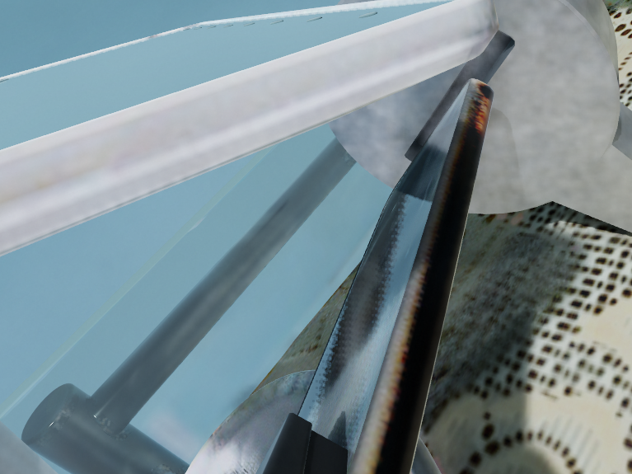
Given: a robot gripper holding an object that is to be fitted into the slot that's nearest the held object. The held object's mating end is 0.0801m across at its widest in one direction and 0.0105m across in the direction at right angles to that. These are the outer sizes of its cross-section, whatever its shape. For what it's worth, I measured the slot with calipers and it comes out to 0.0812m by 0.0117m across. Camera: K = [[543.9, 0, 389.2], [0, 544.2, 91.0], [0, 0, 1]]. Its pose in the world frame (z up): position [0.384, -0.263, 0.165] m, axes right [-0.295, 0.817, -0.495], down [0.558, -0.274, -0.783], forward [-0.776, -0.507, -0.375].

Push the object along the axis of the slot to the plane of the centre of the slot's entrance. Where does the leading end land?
(444, 123)

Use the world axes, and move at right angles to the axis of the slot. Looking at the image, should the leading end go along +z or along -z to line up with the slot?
+z

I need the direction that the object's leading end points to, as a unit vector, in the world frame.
[-1.00, -0.06, -0.05]

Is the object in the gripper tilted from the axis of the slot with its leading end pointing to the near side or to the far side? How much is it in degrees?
4 deg to the far side

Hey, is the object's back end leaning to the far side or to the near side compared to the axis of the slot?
Near side

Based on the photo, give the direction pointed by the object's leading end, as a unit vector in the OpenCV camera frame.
[0.27, -0.50, 0.82]

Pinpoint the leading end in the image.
(437, 144)

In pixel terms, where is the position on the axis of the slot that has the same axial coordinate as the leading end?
(447, 125)

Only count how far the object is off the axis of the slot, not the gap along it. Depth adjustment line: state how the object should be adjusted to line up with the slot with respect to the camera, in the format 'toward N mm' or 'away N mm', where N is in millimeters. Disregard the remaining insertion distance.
toward 11.1 mm

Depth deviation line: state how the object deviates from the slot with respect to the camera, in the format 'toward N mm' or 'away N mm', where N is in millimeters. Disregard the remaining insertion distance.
away 11.1 mm

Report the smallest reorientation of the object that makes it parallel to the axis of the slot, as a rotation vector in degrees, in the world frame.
[0, 3, -3]

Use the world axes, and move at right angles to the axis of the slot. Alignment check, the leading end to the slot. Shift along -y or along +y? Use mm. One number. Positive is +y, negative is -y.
8.5

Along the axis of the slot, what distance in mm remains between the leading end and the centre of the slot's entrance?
13.9 mm

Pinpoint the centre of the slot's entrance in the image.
(454, 105)

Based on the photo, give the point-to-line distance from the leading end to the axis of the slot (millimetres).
11.2
